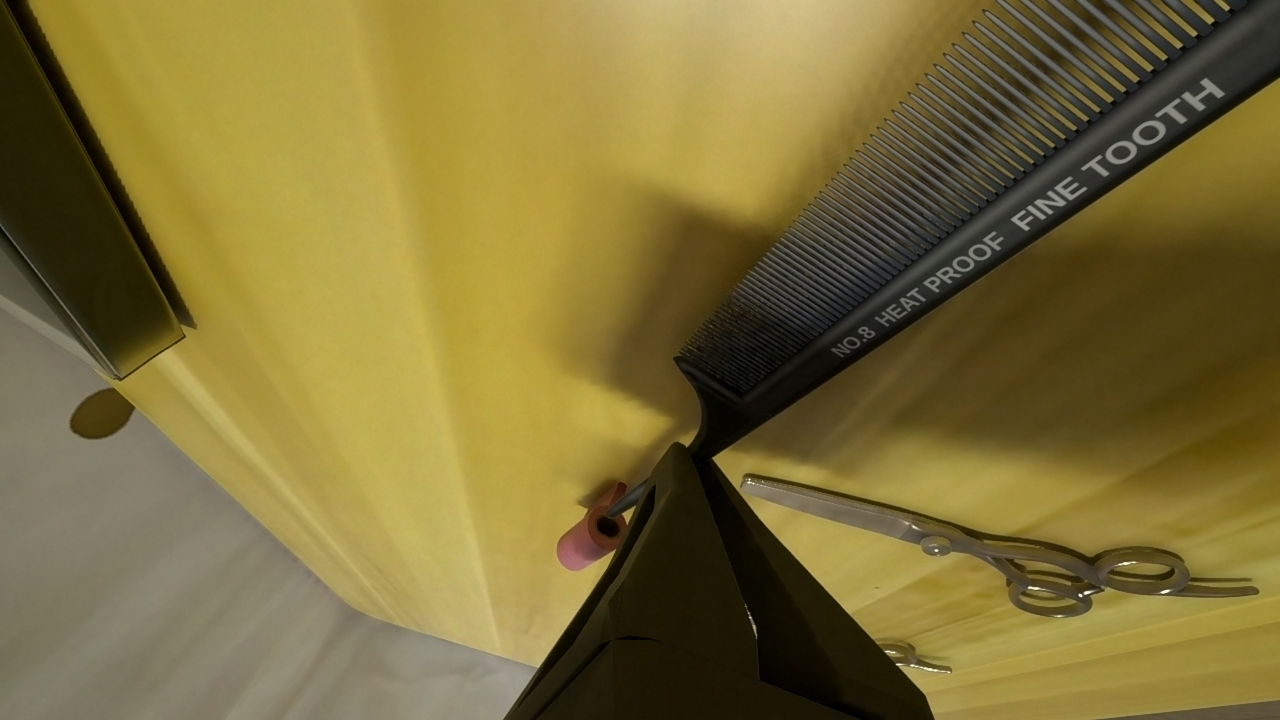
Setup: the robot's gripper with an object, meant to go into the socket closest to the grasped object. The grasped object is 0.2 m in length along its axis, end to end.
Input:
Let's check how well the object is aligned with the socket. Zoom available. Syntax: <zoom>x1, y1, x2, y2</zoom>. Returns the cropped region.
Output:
<zoom>560, 480, 660, 580</zoom>
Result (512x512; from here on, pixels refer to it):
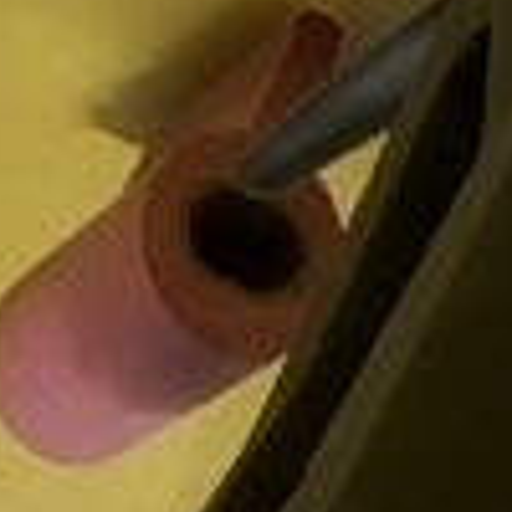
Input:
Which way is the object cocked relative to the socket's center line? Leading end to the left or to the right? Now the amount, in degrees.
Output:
2.6° right
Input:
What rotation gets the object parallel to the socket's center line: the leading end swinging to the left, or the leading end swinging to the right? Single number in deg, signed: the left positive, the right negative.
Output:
2.6
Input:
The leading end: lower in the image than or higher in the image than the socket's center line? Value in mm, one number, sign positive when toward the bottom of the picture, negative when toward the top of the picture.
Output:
-3
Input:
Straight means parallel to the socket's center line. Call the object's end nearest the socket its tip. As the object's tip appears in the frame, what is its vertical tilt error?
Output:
Tip tilted up
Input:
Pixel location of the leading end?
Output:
(254, 181)
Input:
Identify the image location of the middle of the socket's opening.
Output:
(245, 240)
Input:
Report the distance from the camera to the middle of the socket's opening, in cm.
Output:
19.9 cm
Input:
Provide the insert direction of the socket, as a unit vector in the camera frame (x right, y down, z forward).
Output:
[-0.46, 0.55, 0.70]
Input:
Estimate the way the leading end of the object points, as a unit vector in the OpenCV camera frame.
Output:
[-0.42, 0.50, 0.76]
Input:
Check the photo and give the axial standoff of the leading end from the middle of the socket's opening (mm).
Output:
6
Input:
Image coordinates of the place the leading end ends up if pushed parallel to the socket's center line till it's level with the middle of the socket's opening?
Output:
(224, 203)
